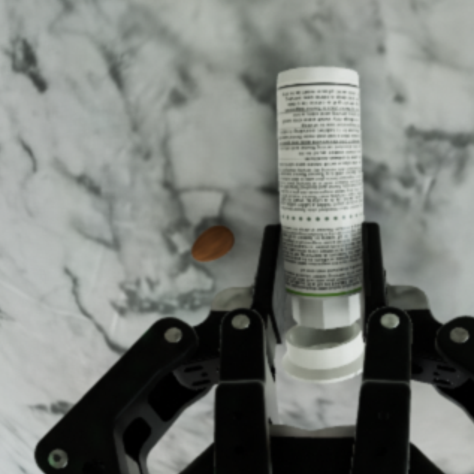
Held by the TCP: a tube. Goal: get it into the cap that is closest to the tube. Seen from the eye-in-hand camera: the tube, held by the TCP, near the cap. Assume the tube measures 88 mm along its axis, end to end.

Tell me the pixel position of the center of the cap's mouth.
(322, 332)

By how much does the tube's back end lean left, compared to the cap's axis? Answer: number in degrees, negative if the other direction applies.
-4.9

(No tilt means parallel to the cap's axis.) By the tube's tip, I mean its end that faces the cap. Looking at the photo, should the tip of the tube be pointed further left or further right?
It should be pointed further right.

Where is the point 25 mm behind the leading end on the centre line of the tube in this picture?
(323, 251)

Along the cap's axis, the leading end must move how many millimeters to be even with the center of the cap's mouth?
10 mm

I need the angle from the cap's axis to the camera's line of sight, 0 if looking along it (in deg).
63.9

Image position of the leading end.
(326, 318)

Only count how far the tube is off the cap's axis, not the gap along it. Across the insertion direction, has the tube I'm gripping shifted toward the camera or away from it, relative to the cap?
It has shifted toward the camera.

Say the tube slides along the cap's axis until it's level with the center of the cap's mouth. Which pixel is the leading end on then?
(329, 341)

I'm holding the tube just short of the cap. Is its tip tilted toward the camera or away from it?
Toward the camera.

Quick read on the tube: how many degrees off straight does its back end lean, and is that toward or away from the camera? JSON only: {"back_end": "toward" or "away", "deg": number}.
{"back_end": "away", "deg": 4.2}

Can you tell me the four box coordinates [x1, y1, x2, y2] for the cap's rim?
[290, 318, 355, 347]
